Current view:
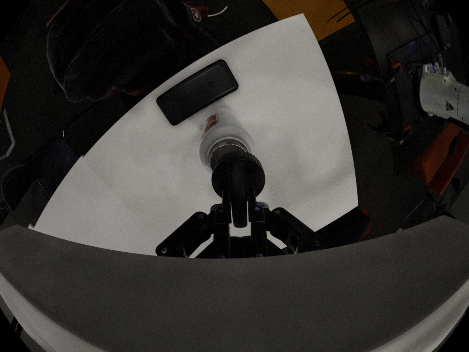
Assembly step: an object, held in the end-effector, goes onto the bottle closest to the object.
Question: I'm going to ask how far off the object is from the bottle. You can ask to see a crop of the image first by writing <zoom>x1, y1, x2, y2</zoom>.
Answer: <zoom>180, 120, 290, 230</zoom>
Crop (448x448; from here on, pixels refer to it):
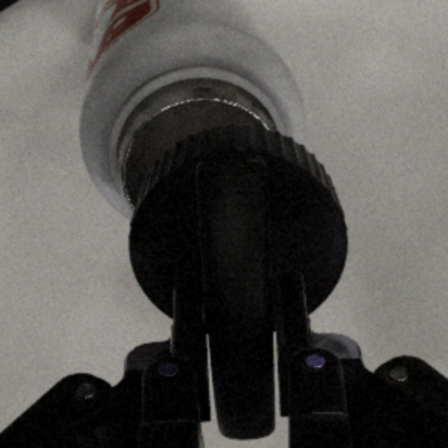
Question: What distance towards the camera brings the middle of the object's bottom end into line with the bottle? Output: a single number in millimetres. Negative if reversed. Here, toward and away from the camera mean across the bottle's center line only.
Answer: 9.8
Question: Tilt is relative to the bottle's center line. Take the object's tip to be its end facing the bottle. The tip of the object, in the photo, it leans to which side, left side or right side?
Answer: right
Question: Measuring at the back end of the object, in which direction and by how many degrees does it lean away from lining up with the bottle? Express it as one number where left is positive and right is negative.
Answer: +6.9°
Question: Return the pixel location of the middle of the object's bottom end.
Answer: (237, 216)
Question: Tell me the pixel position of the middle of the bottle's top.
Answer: (202, 174)
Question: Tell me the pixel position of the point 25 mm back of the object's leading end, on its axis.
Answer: (238, 257)
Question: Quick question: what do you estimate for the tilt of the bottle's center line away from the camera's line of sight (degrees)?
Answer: 26.1
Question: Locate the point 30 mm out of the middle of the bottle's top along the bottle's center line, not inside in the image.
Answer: (211, 215)
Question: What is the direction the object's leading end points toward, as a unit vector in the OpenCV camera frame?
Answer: [0.00, -0.51, 0.86]
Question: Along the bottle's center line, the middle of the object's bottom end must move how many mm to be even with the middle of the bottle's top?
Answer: 17.8 mm
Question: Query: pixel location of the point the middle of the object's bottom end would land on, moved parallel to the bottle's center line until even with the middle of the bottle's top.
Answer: (230, 192)
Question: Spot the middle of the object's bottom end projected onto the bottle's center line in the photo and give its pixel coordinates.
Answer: (207, 197)
